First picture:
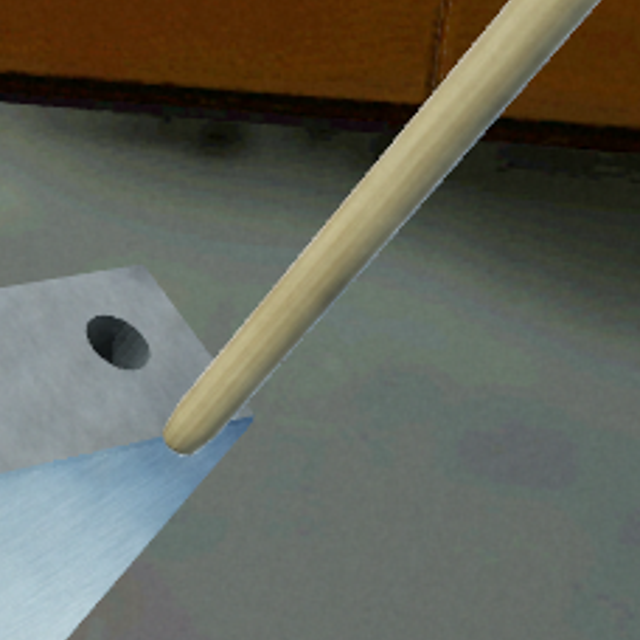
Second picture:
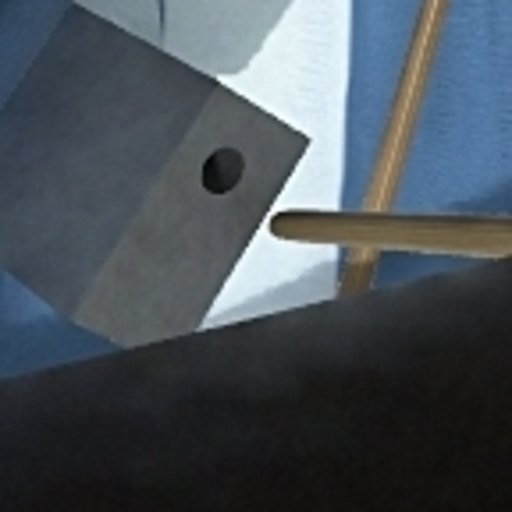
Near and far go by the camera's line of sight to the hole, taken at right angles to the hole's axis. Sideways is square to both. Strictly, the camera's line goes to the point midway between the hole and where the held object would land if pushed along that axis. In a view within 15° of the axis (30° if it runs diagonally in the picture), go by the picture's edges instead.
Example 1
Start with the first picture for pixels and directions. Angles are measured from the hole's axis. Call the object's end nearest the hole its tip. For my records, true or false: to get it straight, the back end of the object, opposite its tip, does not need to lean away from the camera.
True
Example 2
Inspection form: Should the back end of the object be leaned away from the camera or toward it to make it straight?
The back end should be leaned 17.1° toward the camera.
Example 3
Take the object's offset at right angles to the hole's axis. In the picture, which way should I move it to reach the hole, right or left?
left
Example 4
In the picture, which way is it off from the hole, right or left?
right
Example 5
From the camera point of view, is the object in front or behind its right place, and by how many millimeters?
In front, 7.1 mm
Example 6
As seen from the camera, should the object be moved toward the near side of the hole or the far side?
far
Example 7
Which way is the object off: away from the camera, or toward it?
toward
